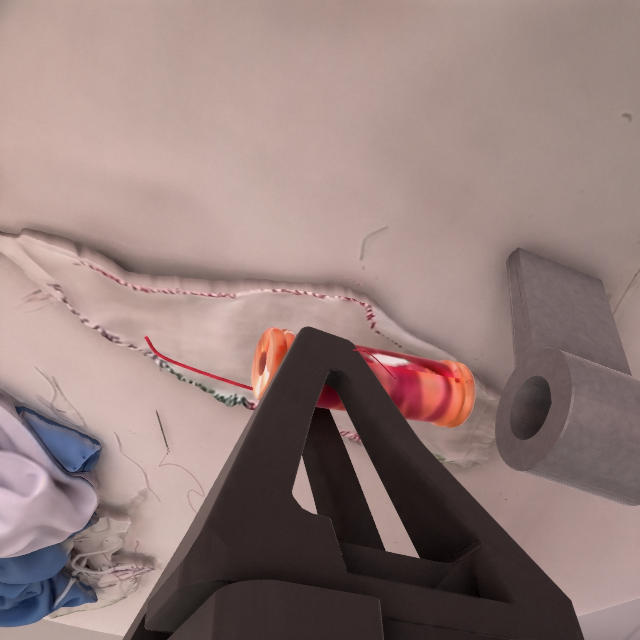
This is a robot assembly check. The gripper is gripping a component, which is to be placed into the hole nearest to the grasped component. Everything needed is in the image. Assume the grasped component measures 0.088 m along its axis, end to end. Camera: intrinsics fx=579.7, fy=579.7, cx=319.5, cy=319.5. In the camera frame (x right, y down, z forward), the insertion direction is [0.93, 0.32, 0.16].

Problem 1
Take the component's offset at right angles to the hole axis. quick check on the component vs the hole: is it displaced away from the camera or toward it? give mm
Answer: toward the camera, 5 mm
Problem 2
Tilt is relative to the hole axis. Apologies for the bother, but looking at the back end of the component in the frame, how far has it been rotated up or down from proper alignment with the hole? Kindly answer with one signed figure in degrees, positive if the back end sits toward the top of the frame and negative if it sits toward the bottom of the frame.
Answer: -8°
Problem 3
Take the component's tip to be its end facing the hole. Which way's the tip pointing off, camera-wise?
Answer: Away from the camera.
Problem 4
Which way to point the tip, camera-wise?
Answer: Toward the camera.
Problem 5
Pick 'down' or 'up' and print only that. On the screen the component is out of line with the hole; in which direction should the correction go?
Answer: up
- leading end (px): [456, 395]
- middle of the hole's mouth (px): [530, 407]
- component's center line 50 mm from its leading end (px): [297, 368]
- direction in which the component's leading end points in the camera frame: [0.91, 0.19, 0.37]
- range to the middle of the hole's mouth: 19.0 cm
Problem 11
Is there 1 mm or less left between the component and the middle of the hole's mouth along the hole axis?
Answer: no
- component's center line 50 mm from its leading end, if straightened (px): [294, 340]
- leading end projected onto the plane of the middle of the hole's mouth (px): [534, 421]
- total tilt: 15°
